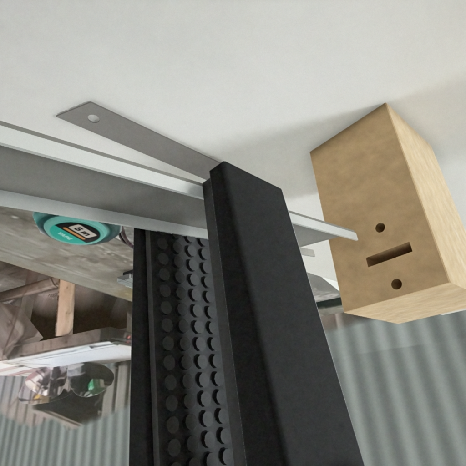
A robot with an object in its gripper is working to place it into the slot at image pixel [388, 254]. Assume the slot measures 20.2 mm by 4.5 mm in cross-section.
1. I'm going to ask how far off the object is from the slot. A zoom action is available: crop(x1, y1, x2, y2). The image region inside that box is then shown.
crop(276, 180, 466, 370)
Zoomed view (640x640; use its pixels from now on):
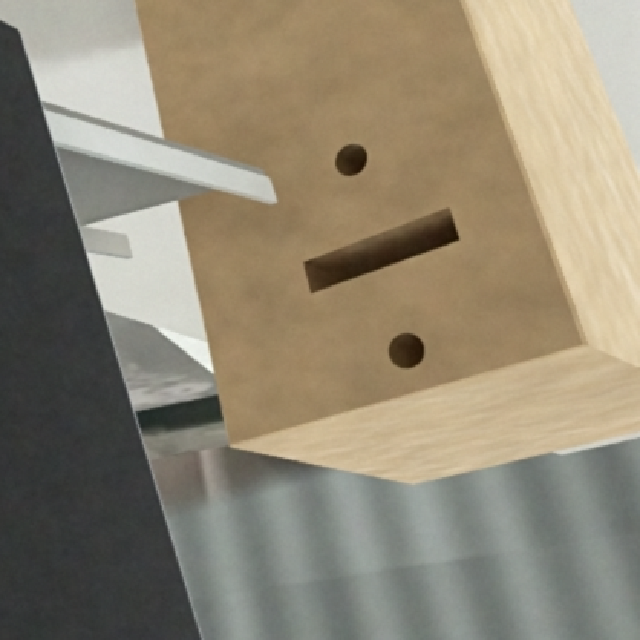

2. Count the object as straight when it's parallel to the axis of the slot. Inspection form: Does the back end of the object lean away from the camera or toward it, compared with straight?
The back end leans 9° toward the camera.

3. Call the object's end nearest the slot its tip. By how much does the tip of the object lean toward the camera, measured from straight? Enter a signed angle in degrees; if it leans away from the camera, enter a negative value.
-9°

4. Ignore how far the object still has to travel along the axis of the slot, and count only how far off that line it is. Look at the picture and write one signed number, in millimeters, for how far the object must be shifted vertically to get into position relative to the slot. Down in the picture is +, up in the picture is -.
-4.6 mm

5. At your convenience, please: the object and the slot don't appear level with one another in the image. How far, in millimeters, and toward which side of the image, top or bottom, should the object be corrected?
Toward the top, 4.6 mm

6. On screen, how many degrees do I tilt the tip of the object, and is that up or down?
4°, down

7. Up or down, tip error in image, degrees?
Up 4°

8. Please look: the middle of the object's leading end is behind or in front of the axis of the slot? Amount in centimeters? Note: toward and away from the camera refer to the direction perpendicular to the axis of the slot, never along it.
Behind, 0.42 cm

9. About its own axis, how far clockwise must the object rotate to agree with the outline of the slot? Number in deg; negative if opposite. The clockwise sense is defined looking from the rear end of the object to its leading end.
0

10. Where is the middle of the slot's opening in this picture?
[377, 251]

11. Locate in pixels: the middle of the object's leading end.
[195, 216]

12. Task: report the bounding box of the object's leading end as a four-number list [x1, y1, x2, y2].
[124, 174, 273, 259]

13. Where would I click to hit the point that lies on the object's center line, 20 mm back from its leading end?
[102, 195]

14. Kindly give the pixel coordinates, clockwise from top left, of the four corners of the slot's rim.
[302, 262], [449, 207], [460, 240], [311, 293]

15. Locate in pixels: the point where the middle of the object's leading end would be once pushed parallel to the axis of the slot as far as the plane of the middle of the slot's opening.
[335, 272]

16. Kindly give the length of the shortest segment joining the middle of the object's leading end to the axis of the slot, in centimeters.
0.62 cm

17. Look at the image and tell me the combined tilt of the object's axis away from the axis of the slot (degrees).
10°
